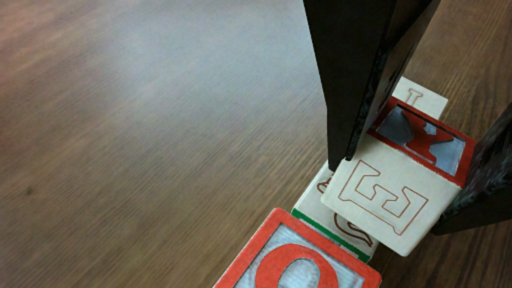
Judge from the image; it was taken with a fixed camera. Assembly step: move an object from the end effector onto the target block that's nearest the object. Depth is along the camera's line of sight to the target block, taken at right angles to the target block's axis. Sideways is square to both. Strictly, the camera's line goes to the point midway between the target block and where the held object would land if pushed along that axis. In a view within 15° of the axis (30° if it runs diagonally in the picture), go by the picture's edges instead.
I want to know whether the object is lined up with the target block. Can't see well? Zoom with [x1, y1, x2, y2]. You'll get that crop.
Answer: [272, 48, 512, 288]
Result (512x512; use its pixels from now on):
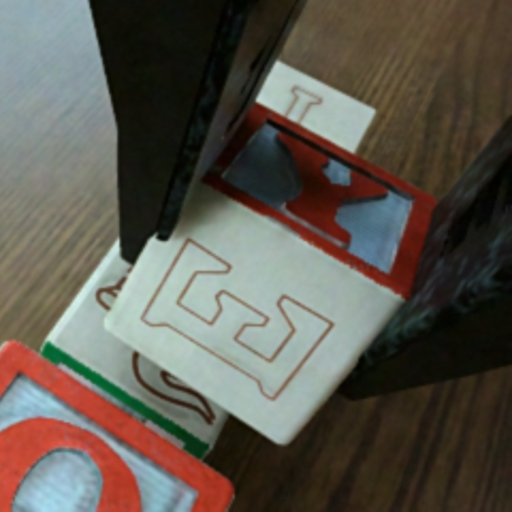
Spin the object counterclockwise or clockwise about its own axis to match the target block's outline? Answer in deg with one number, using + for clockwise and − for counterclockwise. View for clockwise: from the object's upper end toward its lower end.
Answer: -1
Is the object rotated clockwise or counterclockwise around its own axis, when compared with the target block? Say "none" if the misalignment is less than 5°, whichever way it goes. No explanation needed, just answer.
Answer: none
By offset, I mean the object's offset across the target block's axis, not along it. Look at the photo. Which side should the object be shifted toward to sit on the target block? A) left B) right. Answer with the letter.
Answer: A
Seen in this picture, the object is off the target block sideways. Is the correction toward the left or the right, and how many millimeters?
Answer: Toward the left, 7.4 mm
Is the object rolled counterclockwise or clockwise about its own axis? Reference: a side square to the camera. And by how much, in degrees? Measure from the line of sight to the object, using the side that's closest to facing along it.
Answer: Counterclockwise, 2°
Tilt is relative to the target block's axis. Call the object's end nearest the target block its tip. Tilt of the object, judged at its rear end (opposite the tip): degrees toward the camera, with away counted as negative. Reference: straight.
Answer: -16°
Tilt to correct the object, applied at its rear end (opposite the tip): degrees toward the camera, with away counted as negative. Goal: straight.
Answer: 16°
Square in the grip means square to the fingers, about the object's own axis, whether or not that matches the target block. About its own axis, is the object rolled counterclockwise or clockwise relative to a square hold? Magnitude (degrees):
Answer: Clockwise, 1°
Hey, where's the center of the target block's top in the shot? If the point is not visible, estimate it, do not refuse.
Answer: (168, 324)
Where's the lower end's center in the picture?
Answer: (220, 333)
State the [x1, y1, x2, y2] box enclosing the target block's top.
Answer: [43, 219, 285, 449]
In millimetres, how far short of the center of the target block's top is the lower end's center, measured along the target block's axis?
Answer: 4.7 mm
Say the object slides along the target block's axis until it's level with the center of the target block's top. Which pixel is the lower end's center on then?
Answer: (210, 348)
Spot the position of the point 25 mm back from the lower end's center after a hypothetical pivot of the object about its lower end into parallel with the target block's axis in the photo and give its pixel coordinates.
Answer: (286, 240)
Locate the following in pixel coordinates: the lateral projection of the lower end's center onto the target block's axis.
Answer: (177, 309)
